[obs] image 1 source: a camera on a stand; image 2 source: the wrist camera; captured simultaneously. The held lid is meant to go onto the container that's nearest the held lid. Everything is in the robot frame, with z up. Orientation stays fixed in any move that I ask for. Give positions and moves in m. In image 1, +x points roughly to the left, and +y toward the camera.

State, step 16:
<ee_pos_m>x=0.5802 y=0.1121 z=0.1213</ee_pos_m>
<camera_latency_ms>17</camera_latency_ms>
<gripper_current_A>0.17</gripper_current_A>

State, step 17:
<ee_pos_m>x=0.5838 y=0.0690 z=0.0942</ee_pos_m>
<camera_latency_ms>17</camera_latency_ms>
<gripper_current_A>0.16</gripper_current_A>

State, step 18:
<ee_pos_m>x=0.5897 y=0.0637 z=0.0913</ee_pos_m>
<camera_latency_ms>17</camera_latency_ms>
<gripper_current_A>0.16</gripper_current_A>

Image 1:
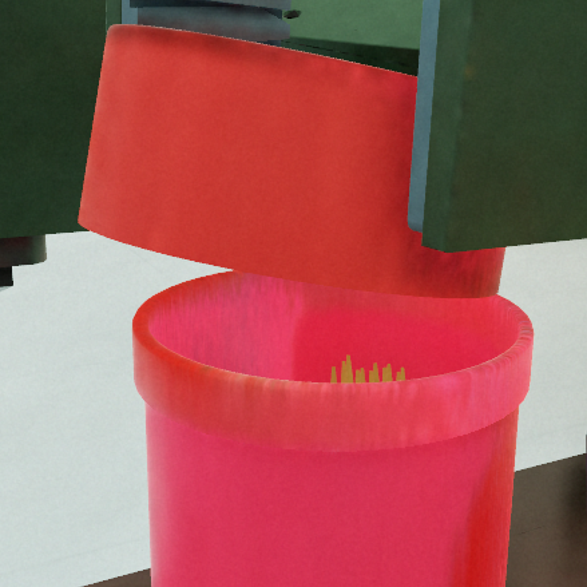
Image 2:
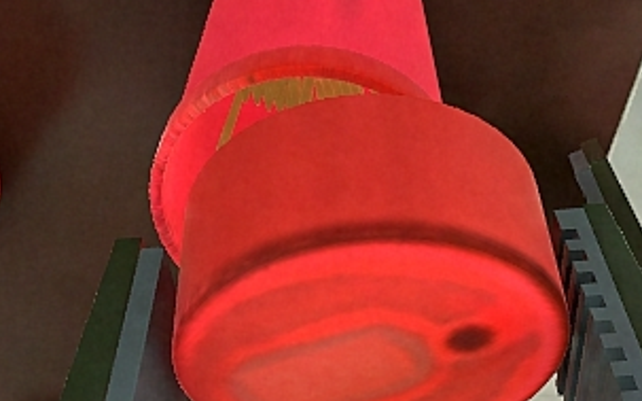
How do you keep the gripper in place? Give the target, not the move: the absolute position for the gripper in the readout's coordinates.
x=0.5897 y=0.0637 z=0.0913
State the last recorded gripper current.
0.16 A
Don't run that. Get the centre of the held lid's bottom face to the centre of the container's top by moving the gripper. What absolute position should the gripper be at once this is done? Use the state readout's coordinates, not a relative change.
x=0.5838 y=0.0693 z=0.0854
